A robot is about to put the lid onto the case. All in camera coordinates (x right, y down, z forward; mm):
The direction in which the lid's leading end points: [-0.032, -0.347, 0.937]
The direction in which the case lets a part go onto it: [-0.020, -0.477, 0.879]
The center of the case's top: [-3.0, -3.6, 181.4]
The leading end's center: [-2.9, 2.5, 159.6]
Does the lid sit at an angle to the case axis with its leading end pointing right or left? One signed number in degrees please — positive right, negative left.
-1
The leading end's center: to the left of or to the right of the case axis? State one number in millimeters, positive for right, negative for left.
-0.3
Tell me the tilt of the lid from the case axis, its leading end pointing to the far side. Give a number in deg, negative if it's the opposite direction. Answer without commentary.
8
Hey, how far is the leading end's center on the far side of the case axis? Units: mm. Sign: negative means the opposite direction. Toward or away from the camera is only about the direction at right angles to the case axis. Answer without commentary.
-5.0
